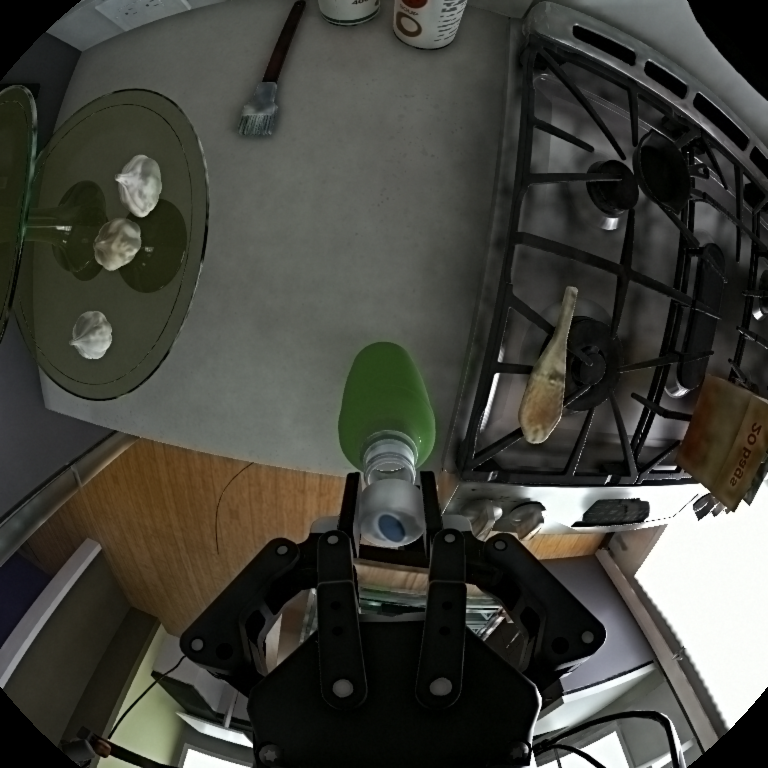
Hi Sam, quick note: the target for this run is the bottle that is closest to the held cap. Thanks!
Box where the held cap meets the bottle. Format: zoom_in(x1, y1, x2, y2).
zoom_in(320, 420, 450, 550)
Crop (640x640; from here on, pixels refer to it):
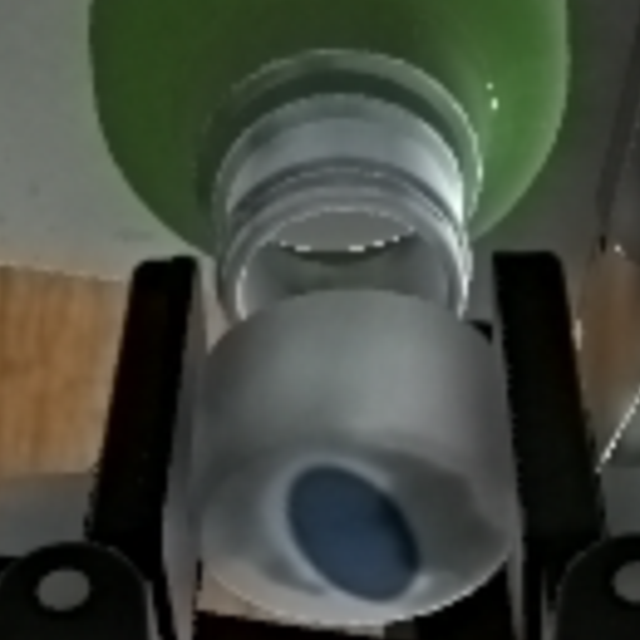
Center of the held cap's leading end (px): (352, 400)
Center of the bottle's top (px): (344, 299)
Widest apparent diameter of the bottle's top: 246 px
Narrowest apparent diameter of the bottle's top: 197 px
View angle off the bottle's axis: 35°
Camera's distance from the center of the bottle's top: 17.7 cm
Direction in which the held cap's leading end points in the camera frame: [0.01, -0.45, 0.89]
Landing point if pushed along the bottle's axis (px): (347, 293)

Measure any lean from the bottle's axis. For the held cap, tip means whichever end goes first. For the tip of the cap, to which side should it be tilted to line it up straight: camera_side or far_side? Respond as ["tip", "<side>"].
["tip", "far_side"]
